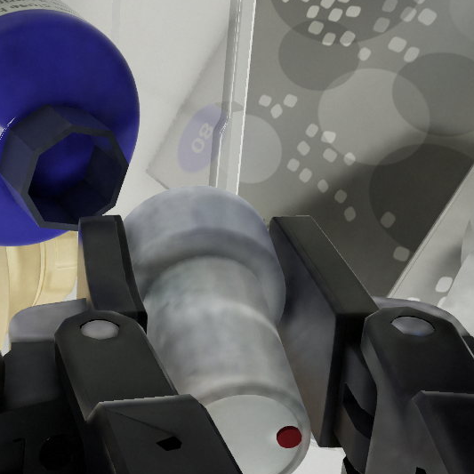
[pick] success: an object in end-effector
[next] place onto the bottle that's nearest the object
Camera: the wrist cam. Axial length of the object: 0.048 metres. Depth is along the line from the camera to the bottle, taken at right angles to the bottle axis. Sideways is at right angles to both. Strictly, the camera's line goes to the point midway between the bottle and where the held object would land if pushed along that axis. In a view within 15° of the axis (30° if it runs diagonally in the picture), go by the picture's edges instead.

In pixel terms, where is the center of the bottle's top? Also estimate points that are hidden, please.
(75, 179)

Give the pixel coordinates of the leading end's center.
(189, 256)

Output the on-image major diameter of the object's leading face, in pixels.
164 px

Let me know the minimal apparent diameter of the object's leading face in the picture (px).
137 px

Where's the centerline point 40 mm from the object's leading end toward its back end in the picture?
(240, 405)

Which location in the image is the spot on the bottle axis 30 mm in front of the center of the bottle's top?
(155, 252)

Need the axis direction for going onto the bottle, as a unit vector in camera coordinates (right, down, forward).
[-0.38, -0.41, 0.83]

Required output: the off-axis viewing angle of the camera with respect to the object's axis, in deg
32°

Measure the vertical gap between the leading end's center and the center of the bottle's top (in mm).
26.4 mm

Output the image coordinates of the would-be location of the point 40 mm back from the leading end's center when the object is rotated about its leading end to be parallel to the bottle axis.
(341, 389)

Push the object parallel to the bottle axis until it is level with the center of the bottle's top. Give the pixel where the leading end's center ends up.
(117, 193)

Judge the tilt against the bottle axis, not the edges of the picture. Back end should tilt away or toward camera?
away

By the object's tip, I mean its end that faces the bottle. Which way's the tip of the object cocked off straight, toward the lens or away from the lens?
Away

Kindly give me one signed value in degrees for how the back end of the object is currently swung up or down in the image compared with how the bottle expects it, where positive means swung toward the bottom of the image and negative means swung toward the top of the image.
+16°

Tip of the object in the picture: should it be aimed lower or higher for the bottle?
lower

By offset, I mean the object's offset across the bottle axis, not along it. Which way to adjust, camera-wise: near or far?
Near.

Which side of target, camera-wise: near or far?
Far.

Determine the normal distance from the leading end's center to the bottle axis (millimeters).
10.2 mm
